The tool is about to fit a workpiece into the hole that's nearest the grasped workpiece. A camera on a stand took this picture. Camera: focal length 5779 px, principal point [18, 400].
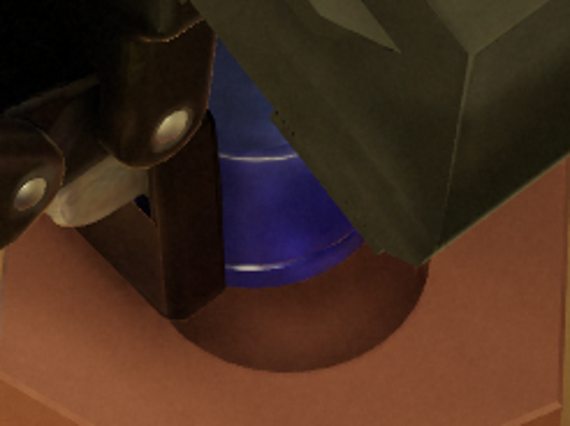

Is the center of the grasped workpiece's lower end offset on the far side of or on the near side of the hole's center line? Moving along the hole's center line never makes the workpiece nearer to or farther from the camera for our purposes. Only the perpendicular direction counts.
far side

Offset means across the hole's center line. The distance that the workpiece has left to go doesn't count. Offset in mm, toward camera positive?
-4.9 mm

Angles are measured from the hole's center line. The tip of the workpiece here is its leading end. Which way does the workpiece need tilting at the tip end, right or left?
Left

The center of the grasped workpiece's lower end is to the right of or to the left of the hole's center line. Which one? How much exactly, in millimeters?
left, 3.2 mm

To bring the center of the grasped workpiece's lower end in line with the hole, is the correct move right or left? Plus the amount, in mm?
right, 3.2 mm

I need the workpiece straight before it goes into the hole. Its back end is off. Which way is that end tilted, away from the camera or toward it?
Away from the camera.

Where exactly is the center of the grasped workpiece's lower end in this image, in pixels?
[258, 185]

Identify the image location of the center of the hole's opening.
[285, 248]

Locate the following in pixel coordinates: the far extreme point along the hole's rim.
[289, 127]

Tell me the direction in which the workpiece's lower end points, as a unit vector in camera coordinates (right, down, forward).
[0.09, 0.58, 0.81]

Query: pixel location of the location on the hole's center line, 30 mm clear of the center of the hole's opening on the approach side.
[291, 96]

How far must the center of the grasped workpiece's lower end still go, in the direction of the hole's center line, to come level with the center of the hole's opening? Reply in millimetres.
5.1 mm

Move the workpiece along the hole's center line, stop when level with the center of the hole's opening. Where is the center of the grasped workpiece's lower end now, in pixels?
[258, 210]
